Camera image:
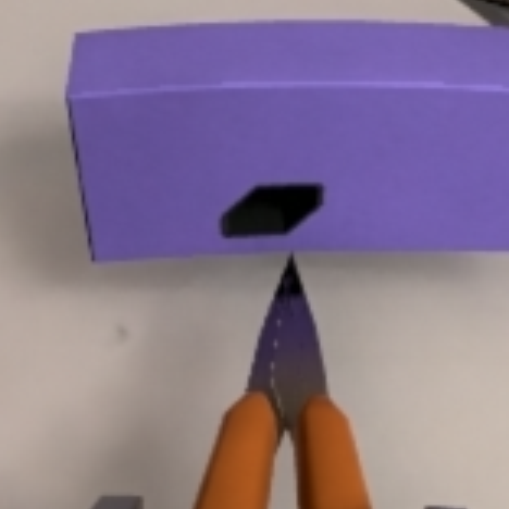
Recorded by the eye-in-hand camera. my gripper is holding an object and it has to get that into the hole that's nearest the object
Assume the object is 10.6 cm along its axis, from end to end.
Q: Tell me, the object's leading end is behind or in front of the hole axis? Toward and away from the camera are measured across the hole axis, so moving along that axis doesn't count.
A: behind
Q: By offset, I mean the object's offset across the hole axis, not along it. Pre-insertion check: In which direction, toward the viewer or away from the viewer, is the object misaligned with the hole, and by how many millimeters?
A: Away from the viewer, 6.0 mm
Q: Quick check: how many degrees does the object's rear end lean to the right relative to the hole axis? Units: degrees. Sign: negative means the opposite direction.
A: -5.9
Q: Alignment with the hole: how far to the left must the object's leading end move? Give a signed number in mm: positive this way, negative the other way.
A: 1.5
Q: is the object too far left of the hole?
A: no
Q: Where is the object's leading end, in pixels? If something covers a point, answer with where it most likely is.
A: (289, 254)
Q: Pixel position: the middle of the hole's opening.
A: (271, 210)
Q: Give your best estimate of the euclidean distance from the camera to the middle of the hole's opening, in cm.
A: 12.2 cm
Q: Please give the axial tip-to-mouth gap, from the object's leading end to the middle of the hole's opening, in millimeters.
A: 1.7 mm
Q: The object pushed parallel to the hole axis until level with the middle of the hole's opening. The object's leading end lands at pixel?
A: (288, 246)
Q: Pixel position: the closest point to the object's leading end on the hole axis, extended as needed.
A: (272, 218)
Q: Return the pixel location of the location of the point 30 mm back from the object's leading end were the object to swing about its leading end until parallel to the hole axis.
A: (315, 437)
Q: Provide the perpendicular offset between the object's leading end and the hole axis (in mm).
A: 6.2 mm
